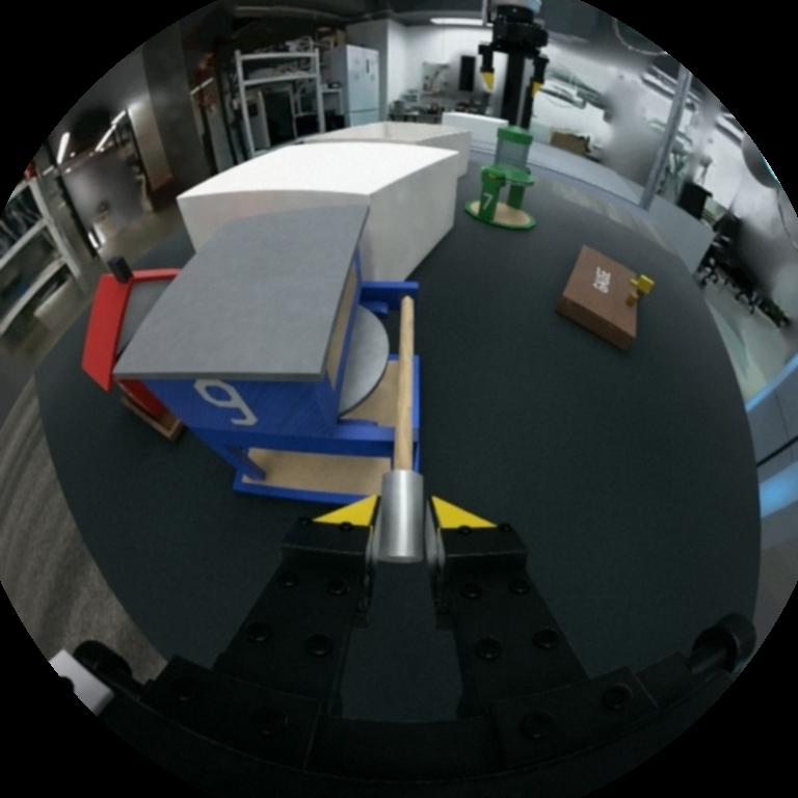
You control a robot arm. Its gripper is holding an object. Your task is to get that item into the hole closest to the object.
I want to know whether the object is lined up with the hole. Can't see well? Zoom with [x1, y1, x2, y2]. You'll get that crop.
[360, 240, 470, 350]
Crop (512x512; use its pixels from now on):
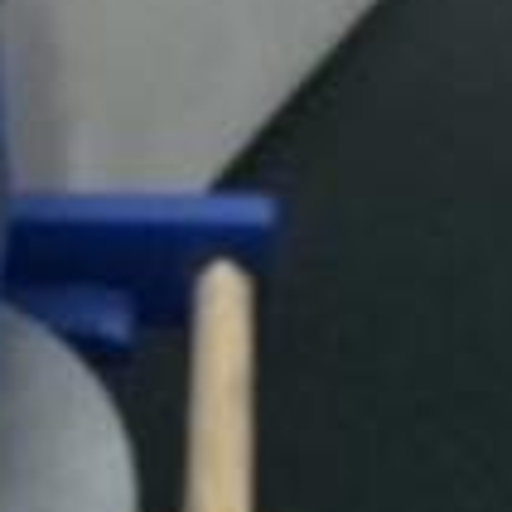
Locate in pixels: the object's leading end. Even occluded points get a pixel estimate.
(223, 269)
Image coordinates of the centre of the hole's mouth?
(203, 276)
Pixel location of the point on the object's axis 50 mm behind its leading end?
(218, 471)
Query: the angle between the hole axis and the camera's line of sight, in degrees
39°
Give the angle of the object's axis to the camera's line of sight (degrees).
32°
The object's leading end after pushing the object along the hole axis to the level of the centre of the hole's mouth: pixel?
(223, 256)
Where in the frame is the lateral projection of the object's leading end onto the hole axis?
(202, 289)
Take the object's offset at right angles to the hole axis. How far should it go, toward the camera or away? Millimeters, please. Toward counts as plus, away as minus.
-4.4 mm
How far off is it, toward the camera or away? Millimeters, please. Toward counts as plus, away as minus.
+4.4 mm
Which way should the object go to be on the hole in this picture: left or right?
left
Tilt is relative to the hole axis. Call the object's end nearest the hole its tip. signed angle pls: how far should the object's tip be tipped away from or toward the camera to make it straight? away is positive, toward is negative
-7°
